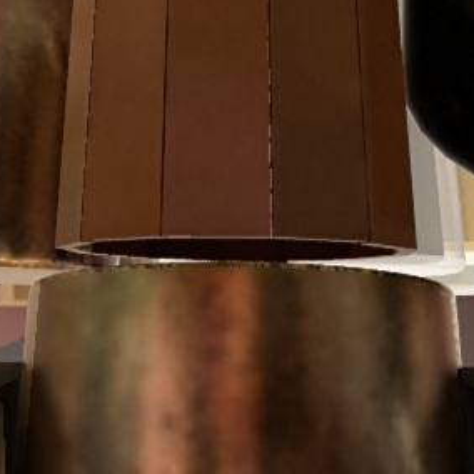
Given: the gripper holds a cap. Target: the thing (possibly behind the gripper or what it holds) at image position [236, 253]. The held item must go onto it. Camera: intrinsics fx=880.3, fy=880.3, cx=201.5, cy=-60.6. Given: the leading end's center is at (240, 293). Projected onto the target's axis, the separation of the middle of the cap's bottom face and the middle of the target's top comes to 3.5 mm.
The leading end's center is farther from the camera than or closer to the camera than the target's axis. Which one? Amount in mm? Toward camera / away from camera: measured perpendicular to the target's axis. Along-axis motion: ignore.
Hard to tell from this view: probably between 3.0 mm closer and 8.0 mm farther. I'd look again from closer, or from another side.

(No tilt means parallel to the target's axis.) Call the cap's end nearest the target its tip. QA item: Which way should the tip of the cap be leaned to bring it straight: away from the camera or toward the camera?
The tip should be leaned 5° toward the camera.

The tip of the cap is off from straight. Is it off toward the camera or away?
away

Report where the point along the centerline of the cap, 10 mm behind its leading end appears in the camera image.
(240, 410)

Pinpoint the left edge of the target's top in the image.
(58, 252)

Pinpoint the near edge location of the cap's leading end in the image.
(240, 260)

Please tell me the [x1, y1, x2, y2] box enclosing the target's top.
[57, 238, 415, 263]

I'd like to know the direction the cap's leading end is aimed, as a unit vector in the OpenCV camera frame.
[0.02, -0.88, 0.48]

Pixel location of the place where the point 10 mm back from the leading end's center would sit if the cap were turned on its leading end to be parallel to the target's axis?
(241, 410)

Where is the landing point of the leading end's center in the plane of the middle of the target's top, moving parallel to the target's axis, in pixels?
(239, 254)
